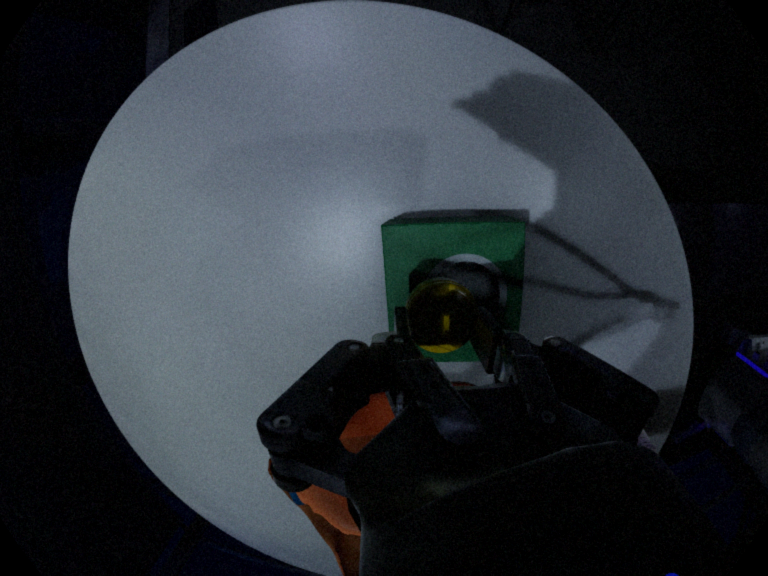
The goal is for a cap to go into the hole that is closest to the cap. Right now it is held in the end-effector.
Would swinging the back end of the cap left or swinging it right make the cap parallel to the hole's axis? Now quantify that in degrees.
left, 9 deg
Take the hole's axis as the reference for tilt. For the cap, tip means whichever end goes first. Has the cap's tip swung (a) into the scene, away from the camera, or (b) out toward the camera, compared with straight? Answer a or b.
a
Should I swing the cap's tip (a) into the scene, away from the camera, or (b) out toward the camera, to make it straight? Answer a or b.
b
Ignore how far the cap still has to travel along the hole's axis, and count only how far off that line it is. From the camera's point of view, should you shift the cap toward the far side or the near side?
The near side
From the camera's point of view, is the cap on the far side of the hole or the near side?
The far side
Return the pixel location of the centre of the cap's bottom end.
(439, 311)
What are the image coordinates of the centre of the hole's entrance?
(465, 295)
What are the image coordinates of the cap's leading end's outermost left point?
(404, 316)
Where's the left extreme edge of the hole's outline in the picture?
(430, 299)
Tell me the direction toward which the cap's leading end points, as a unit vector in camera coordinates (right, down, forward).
[0.03, -0.23, 0.97]
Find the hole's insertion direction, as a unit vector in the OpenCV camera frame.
[0.17, -0.32, 0.93]
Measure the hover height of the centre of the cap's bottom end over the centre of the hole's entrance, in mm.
8 mm
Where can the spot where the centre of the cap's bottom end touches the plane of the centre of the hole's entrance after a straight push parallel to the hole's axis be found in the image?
(439, 306)
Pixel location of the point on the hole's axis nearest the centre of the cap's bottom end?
(466, 300)
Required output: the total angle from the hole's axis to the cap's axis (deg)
10 deg
